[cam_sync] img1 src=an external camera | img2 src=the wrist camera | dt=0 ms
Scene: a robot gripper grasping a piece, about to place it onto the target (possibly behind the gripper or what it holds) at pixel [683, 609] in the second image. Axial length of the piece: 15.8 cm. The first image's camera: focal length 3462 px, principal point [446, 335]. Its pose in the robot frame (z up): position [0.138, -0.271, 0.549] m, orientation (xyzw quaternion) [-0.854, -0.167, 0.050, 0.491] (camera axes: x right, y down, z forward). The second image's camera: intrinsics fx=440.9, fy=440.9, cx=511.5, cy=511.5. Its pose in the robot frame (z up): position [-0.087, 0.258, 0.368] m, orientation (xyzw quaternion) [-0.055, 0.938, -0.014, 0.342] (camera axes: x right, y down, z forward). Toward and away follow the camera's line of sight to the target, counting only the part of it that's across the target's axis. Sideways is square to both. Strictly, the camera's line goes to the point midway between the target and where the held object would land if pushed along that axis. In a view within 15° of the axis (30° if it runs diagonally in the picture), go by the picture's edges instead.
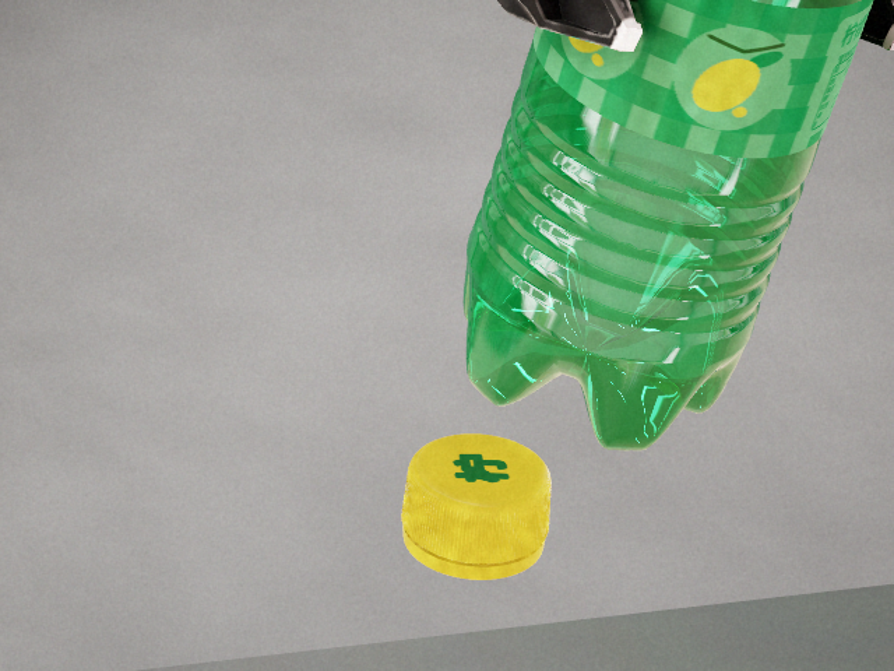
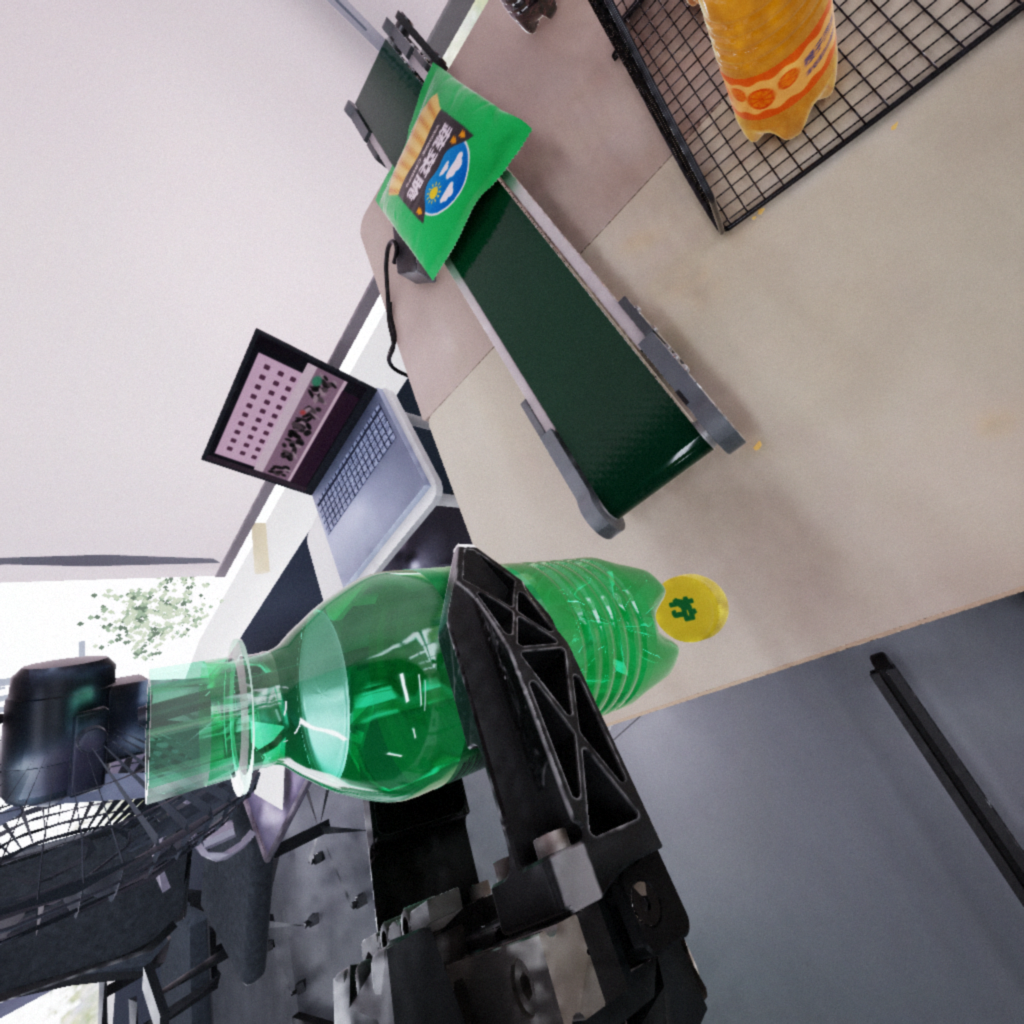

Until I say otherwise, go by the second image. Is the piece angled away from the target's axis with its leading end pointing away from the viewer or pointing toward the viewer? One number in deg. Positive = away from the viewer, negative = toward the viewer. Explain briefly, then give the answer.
If it were straight, the piece would be seen about 27° from end-on
It's seen about 37° from end-on
Its tail end leans 37 - 27 = 10° away from the viewer, so its leading end points toward the viewer
Answer: -10

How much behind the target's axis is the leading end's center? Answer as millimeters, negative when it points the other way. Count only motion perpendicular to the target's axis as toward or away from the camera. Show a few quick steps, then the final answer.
The second image: leading end at [625, 623], target at [683, 609]
The first image: leading end at [579, 377], target at [480, 468]
Let g be the gap along the axis, d the offset away from the second image's camera, and s the offset downward in the second image
s ≈ -1.1 mm
In the second image it looks 24.3 mm out along the axis: 0.34 g + 0.94 d + 0.01 s = 24.3
In the first image it looks 19.9 mm out along the axis: 0.84 g + 0.12 d + 0.53 s = 19.9
Solving: g = 21.8 mm, d = 18.0 mm
Answer: +18.0
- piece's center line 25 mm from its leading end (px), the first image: [614, 272]
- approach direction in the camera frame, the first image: [-0.08, 0.86, 0.51]
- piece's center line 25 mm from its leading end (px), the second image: [586, 632]
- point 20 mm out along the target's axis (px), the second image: [666, 614]
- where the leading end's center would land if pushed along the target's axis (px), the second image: [645, 617]
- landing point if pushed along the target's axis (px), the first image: [568, 468]
